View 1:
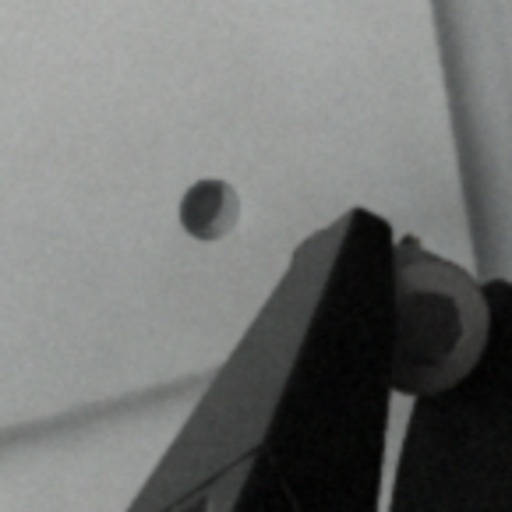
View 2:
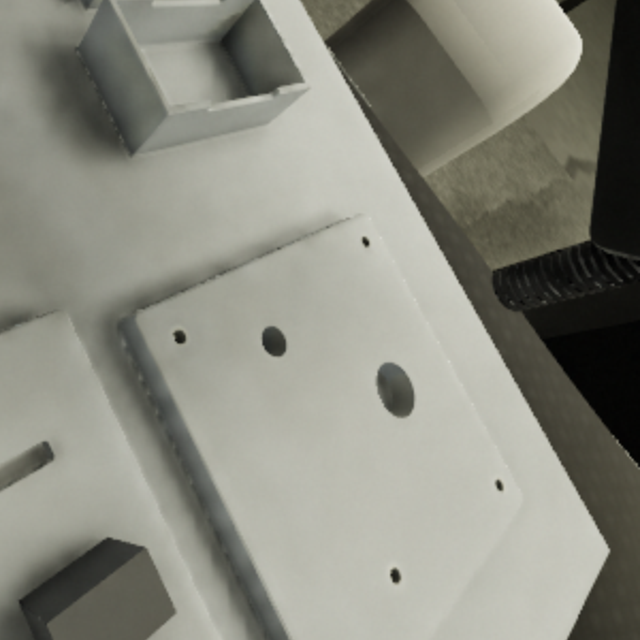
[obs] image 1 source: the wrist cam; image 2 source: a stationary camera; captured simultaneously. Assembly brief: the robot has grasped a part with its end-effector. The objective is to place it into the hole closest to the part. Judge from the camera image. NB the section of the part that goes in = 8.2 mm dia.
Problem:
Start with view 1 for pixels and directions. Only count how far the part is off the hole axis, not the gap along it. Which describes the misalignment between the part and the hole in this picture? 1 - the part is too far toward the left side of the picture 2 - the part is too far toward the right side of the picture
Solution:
1
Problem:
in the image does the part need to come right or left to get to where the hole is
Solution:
right
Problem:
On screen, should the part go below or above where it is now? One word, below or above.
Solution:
below
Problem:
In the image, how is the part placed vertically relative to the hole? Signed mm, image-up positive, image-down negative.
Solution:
+3.7 mm
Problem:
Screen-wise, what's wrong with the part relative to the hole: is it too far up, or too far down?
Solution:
It's too far up on the screen.
